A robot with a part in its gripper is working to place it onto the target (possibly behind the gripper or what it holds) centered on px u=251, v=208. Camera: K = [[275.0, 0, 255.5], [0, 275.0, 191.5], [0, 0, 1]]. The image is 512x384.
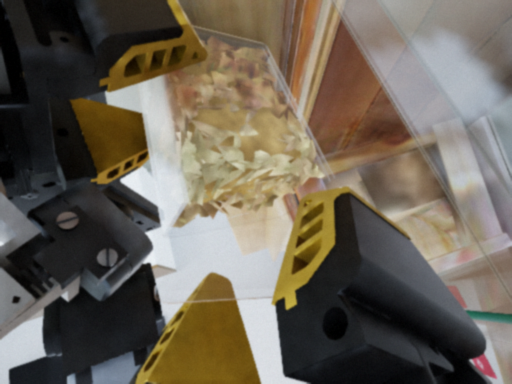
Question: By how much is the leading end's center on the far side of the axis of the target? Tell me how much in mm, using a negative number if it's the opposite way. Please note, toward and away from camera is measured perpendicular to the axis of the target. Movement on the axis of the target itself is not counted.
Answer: -14
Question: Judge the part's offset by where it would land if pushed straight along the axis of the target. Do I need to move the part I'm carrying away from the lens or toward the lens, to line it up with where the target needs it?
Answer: I need to move it away from the lens.
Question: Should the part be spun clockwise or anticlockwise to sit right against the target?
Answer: anticlockwise
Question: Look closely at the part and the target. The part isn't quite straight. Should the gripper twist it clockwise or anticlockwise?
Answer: anticlockwise
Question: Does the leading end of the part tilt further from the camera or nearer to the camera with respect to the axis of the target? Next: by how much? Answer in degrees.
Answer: Further, 15.4°
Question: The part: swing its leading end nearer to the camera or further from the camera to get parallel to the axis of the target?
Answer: Nearer
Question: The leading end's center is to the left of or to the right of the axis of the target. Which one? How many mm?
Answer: 0 mm
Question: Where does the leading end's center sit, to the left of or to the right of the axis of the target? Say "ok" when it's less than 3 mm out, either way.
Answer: ok
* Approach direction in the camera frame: [-0.31, -0.89, 0.32]
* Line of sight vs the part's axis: 70.0°
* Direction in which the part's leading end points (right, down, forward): [-0.29, -0.77, 0.56]
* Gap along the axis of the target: 33 mm
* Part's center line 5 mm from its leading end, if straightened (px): [272, 271]
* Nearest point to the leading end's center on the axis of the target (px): [269, 263]
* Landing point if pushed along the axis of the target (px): [248, 201]
